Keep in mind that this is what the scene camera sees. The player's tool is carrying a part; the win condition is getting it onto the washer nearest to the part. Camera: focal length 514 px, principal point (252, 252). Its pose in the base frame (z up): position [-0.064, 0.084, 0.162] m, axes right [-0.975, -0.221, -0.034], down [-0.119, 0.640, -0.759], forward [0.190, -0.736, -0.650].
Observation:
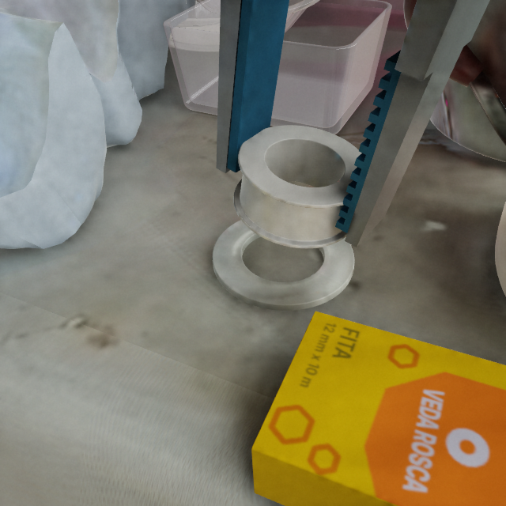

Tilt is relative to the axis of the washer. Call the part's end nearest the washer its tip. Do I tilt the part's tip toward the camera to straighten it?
Yes.
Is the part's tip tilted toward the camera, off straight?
No.
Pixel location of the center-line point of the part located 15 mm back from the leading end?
(304, 162)
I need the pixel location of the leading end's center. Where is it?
(295, 204)
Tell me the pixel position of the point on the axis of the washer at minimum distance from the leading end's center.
(283, 174)
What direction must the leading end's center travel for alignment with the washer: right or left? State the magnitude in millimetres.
left, 3.8 mm
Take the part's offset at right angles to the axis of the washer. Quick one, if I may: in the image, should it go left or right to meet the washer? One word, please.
left
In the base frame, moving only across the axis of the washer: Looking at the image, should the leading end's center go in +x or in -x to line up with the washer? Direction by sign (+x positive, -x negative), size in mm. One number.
6.5
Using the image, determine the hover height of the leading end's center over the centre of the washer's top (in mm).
33.1 mm
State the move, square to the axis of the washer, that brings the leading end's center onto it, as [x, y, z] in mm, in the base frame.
[6.5, -16.0, 0.0]
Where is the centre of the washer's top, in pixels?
(282, 252)
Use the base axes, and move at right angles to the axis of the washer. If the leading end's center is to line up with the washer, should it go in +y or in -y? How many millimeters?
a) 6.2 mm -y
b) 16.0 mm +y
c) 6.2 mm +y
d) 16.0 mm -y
d
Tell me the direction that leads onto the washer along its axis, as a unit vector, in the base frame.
[0.00, 0.00, -1.00]
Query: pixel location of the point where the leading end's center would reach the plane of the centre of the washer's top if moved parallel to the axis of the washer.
(293, 285)
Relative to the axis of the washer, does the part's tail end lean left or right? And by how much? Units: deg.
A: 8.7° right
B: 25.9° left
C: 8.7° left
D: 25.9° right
A
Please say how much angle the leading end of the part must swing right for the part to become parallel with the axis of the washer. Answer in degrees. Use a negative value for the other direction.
8.7
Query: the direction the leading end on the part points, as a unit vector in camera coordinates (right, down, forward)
[-0.11, 0.70, 0.71]
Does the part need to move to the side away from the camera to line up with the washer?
Yes
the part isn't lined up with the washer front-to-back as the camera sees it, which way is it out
forward, toward the camera
